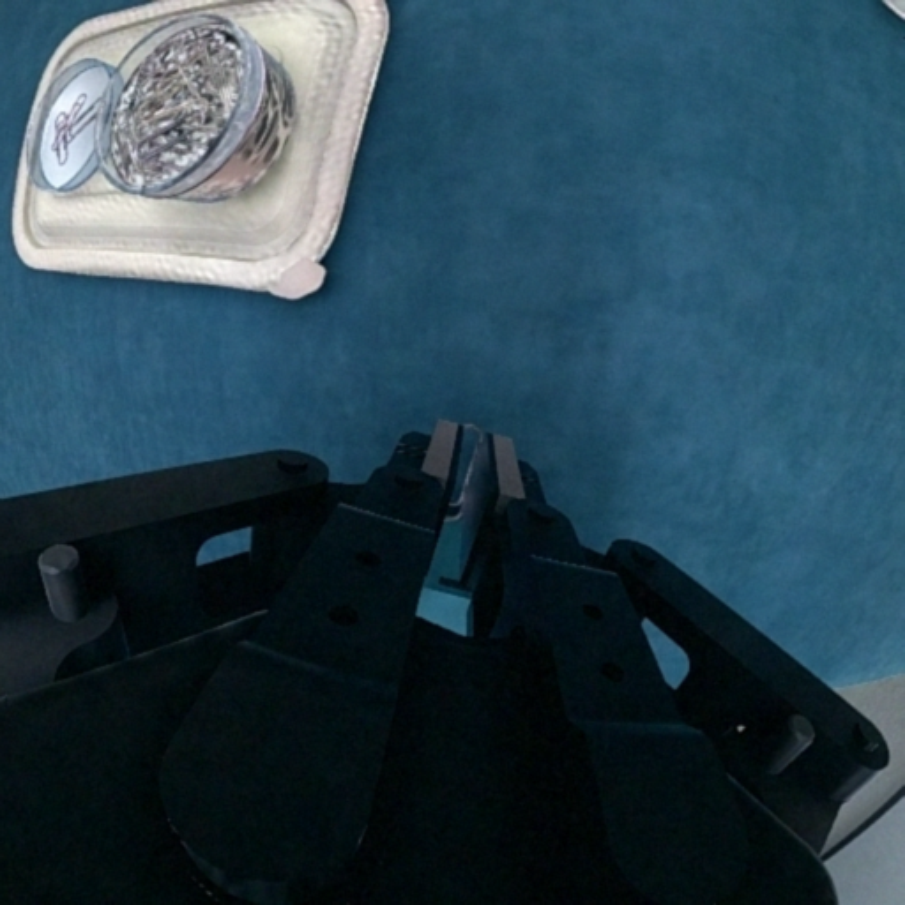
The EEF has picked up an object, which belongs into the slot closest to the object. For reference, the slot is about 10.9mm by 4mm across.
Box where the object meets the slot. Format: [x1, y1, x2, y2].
[300, 390, 570, 660]
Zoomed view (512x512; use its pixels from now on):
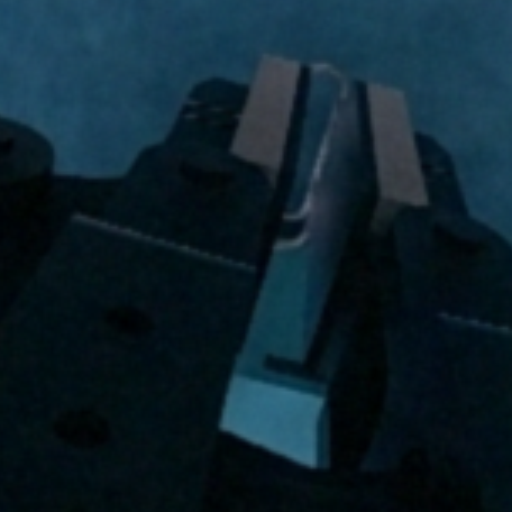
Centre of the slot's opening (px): (296, 369)
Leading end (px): (278, 248)
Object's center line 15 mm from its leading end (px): (306, 154)
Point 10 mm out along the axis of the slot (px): (313, 319)
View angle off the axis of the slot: 52.9 degrees
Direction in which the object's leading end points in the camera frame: [-0.26, 0.92, 0.30]
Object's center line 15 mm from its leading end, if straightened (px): (305, 157)
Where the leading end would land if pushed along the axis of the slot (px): (245, 355)

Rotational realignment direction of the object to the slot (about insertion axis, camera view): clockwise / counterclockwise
clockwise

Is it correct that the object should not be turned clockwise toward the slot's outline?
No

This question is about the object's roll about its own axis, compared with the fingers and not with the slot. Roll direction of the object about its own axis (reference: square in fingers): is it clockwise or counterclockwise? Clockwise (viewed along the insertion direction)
Counterclockwise

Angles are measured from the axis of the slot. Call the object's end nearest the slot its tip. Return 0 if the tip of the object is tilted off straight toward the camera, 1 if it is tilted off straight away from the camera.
0

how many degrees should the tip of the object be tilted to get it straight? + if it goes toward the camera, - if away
-4.1°
